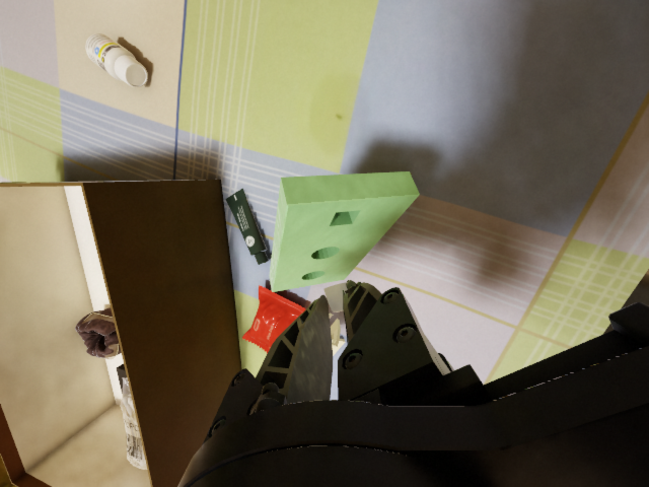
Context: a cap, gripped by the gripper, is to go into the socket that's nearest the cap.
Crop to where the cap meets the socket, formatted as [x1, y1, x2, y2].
[260, 220, 380, 340]
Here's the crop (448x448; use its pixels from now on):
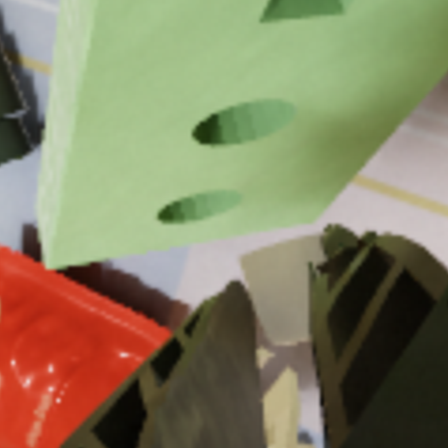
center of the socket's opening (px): (245, 123)
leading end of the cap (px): (287, 245)
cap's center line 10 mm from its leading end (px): (304, 311)
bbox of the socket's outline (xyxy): [192, 99, 297, 146]
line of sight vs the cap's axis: 84 degrees
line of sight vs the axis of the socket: 69 degrees
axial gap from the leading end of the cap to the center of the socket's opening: 21.4 mm
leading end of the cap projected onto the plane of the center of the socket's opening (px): (253, 117)

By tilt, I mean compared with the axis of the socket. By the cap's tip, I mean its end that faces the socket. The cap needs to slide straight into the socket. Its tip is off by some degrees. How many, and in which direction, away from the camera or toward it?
8 degrees, toward the camera.

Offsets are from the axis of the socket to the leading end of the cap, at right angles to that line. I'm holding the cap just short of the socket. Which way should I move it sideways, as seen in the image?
Left.

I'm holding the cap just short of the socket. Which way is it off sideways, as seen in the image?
Right.
